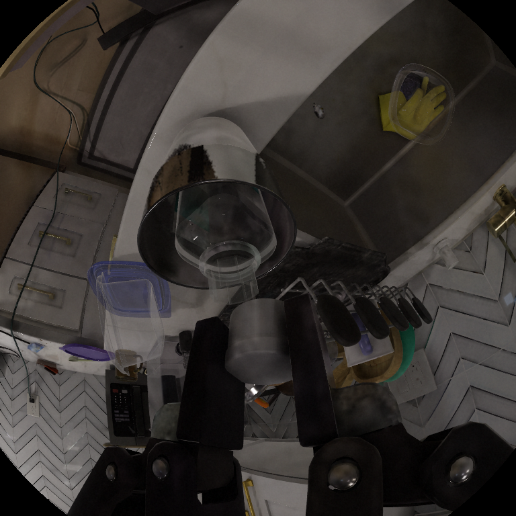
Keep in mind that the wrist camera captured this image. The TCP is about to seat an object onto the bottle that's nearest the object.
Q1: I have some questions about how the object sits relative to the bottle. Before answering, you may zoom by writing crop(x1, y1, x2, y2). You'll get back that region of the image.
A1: crop(170, 230, 320, 380)
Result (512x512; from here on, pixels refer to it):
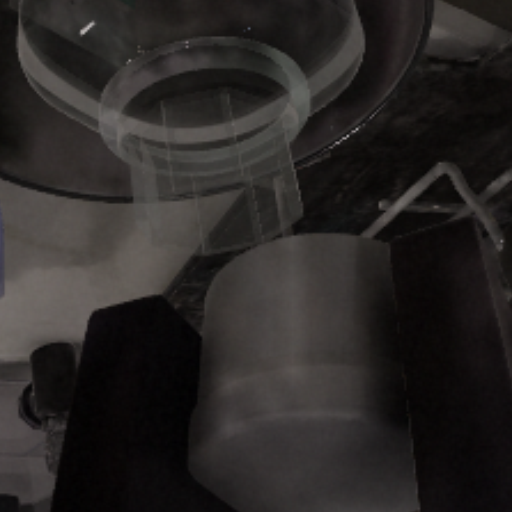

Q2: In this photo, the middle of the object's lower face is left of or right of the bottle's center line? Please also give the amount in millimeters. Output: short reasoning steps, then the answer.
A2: Leading end at [322, 310], bottle at [222, 219]
Gap along the axis ≈ 11.8 mm
Pushed straight on, it lands at [298, 207]
Its miss has a component of 78.0 px right
Scale that way ≈ 9.52 px/mm
Offset = 78.0 / 9.52 = 8.2 mm
Answer: Right, 8.2 mm

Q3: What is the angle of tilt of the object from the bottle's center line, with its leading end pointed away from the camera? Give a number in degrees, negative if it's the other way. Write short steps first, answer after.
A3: If it were straight, the object would be seen about 71° from end-on
It's seen about 52° from end-on
Its tail end leans 71 - 52 = 19° toward the camera, so its leading end points away from the camera
Answer: +19

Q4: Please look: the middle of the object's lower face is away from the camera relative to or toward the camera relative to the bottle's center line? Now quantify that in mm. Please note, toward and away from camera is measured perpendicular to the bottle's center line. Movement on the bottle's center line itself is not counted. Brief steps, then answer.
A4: Leading end at [322, 310], bottle at [222, 219]
Gap along the axis ≈ 11.8 mm
Pushed straight on, it lands at [298, 207]
Its miss has a component of 2.3 px away from the camera
Scale that way ≈ 4.28 px/mm
Offset = 2.3 / 4.28 = 0.5 mm
Answer: Away, 0.5 mm

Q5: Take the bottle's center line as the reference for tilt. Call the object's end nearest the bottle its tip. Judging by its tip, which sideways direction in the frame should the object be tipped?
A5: Left

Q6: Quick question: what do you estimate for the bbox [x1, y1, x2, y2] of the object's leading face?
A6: [204, 230, 439, 373]

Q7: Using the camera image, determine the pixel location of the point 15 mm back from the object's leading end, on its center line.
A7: [325, 444]

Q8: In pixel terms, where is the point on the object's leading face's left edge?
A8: [207, 316]

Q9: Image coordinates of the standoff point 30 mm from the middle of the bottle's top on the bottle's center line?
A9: [274, 505]

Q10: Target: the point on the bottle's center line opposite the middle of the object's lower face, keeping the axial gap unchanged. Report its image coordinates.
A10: [240, 324]
